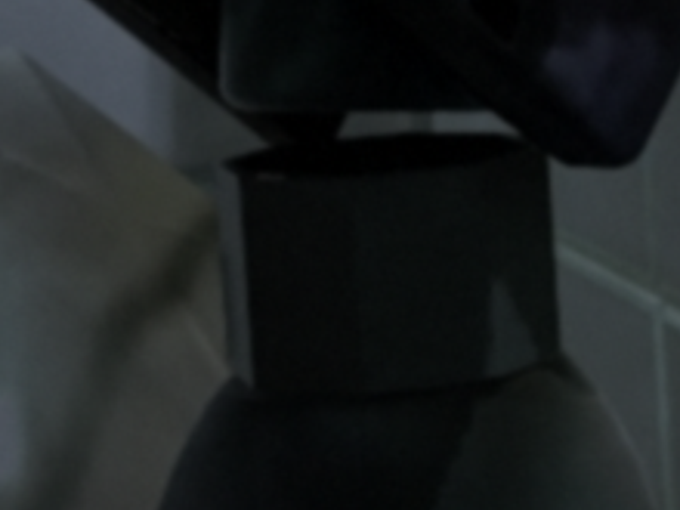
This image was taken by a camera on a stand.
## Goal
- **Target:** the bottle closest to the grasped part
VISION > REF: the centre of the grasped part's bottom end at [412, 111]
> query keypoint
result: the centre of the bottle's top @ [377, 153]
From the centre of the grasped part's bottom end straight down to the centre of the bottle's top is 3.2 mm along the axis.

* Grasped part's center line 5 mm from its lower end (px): [413, 58]
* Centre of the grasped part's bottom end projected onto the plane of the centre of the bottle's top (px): [414, 145]
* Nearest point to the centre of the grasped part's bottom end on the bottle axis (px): [375, 119]
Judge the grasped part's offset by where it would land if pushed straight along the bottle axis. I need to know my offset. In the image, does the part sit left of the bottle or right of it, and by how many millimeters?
Right of it, 3.5 mm
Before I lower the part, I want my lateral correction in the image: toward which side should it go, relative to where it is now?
The left.
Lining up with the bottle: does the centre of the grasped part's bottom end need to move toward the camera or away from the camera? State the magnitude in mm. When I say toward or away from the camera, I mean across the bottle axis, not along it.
Unclear from this view: probably between 8.0 mm toward and 2.0 mm away. A closer look or another angle would help.
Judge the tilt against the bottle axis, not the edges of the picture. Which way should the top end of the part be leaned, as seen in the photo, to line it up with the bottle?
Left
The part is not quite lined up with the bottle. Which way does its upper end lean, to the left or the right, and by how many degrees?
To the right, 5°
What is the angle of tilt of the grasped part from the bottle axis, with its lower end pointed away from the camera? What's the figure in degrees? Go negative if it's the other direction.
-6
